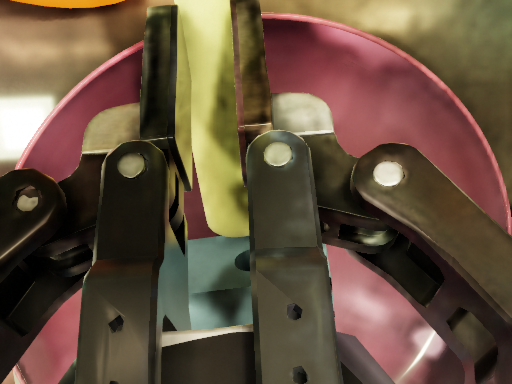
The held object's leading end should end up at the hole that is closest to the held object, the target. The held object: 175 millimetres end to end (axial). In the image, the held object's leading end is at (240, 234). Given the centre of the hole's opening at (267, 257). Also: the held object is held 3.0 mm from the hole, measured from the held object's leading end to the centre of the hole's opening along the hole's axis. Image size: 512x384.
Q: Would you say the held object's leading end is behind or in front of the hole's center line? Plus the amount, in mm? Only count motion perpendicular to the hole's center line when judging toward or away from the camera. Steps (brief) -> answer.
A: Leading end at (240, 234), hole at (267, 257)
Gap along the axis ≈ 3.0 mm
Pushed straight in, it lands at (242, 239)
Its miss has a component of 23.9 px away from the viewer
Scale that way ≈ 2.43 px/mm
Offset = 23.9 / 2.43 = 9.8 mm
Final answer: behind, 9.8 mm
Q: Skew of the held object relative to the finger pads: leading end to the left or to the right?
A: right
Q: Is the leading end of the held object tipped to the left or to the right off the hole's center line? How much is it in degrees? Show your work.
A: Leading end at (240, 234)
50 mm back along its center line: (220, 108)
If it were straight, that would be at (207, 118)
The difference has a component of 14.5 px to the right
At about 3.77 px/mm, that's 14.5 / 3.77 = 3.8 mm
Its rear end leans asin(3.8 / 50) = 4° that way, so its leading end points to the left
Final answer: left, 4 degrees
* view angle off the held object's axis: 43 degrees
